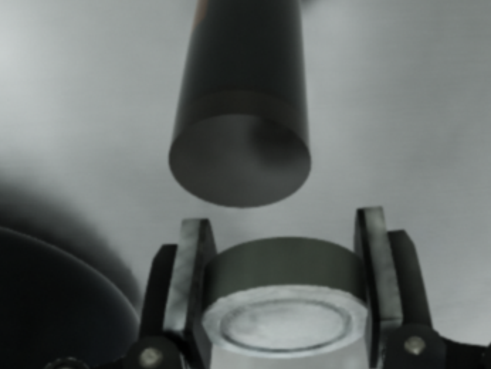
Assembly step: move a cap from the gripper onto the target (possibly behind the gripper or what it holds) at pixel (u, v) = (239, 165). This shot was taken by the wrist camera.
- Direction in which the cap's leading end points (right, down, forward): [-0.05, -0.71, 0.70]
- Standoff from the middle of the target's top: 3.49 cm
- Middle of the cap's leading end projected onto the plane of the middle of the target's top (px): (281, 172)

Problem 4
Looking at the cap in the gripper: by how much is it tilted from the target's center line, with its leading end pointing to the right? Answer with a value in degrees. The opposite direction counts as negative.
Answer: -1

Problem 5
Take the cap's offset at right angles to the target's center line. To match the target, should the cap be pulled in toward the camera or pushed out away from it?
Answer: Pulled in
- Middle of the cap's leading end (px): (284, 280)
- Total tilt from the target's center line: 1 degree
